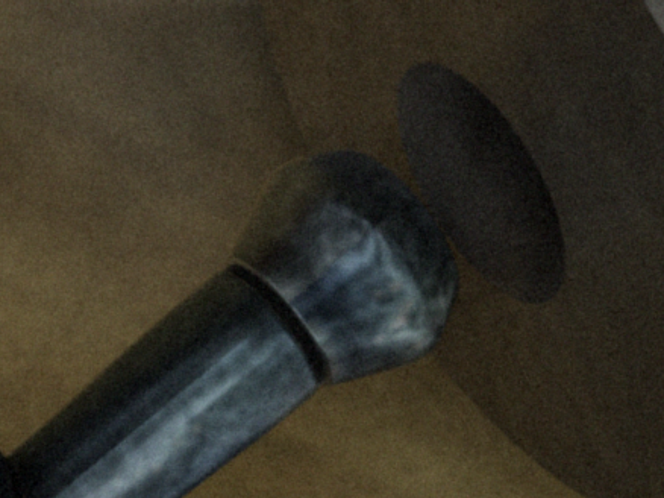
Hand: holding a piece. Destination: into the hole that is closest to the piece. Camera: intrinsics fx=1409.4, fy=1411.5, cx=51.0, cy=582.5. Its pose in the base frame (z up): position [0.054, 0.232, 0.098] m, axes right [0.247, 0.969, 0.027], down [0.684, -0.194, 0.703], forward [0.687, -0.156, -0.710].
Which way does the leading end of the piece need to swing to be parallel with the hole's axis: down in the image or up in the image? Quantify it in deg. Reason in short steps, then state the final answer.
Leading end at (400,222)
10 mm back along its center line: (234,358)
If it were straight, that would be at (219,337)
The difference has a component of 25.9 px down in the image
At about 21.66 px/mm, that's 25.9 / 21.66 = 1.2 mm
Its rear end leans asin(1.2 / 10) = 7° that way, so its leading end points up in the image
So: 7° down
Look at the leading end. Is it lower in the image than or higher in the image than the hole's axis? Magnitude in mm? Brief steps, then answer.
Leading end at (400,222), hole at (476,186)
Gap along the axis ≈ 4.1 mm
Pushed straight in, it lands at (474,175)
Its miss has a component of 11.1 px up in the image
Scale that way ≈ 21.53 px/mm
Offset = 11.1 / 21.53 = 0.5 mm
So: 0.5 mm higher
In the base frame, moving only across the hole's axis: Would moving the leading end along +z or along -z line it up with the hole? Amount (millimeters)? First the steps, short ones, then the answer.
Move down in the image ≈ 0.5 mm, along [0.76, 0.34, 0.55]
Move farther from the camera ≈ 0.5 mm, along [0.63, -0.20, -0.75]
z: 0.5 × 0.55 + 0.5 × -0.75 = -0.1 mm
So: 0.1 mm -z
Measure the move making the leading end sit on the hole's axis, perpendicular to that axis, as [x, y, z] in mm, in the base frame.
[0.7, 0.1, -0.1]
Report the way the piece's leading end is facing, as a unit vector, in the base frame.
[-0.24, 0.87, -0.43]
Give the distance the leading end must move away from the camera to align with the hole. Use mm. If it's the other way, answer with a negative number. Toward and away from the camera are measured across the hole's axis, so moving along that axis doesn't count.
0.5
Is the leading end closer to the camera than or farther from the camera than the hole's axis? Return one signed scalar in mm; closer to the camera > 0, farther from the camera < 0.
0.5
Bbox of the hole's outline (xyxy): [396, 62, 565, 303]
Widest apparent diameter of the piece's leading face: 214 px
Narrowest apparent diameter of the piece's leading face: 77 px
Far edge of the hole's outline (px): (433,214)
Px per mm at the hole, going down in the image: 21.4
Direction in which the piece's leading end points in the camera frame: [0.77, -0.63, 0.01]
